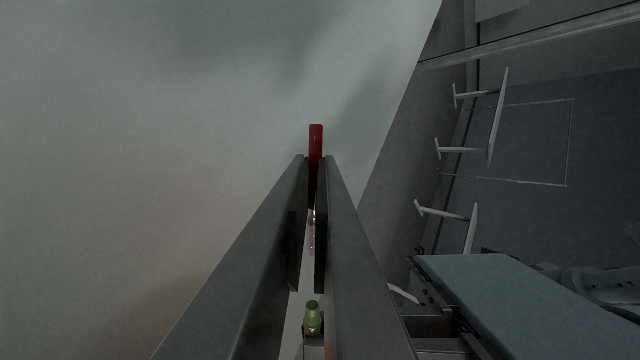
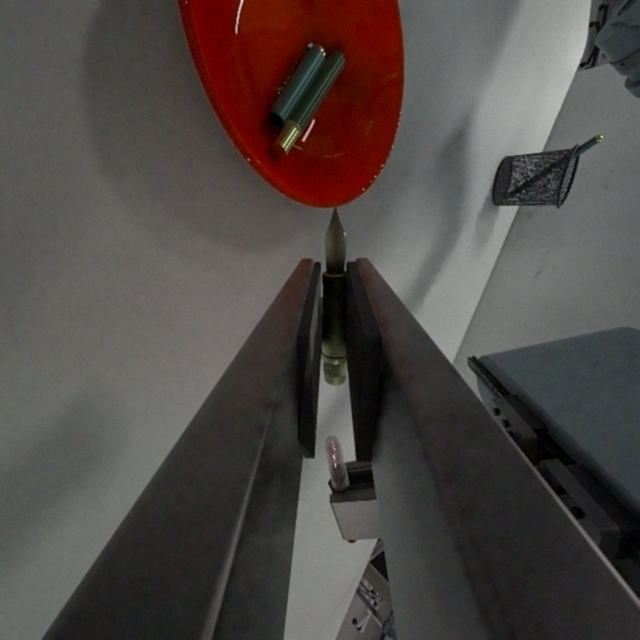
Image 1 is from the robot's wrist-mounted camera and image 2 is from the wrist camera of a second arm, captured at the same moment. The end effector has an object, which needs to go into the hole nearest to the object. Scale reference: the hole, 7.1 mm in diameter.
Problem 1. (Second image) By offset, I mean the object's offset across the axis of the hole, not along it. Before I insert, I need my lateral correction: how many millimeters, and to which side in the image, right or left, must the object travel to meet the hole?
1.6 mm, right

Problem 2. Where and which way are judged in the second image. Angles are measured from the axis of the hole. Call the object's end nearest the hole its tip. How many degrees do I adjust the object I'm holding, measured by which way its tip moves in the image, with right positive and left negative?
9°

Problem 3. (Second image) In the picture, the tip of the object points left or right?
left

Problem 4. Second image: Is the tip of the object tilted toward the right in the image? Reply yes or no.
no
